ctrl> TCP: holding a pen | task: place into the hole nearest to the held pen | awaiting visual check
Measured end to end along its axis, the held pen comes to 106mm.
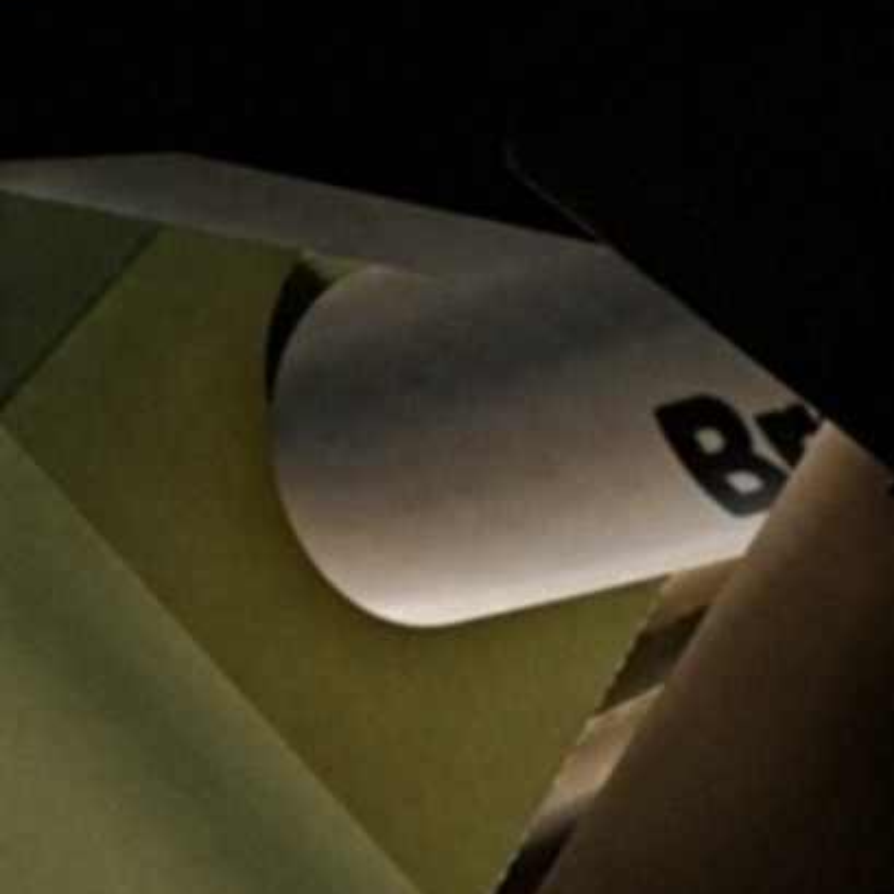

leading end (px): (419, 440)
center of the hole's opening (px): (410, 386)
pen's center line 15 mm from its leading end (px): (633, 374)
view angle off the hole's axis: 43 deg
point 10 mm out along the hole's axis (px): (541, 344)
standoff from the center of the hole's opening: 8.3 mm
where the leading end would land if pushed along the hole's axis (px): (307, 473)
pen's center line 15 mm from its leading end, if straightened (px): (638, 375)
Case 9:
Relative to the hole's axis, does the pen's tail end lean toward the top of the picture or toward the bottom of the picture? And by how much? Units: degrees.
0 deg
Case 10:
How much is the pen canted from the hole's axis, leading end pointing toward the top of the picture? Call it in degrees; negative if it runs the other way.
0
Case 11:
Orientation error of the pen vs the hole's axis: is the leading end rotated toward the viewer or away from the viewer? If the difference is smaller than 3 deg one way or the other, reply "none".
none
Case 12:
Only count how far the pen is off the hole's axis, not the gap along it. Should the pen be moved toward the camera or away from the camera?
away from the camera
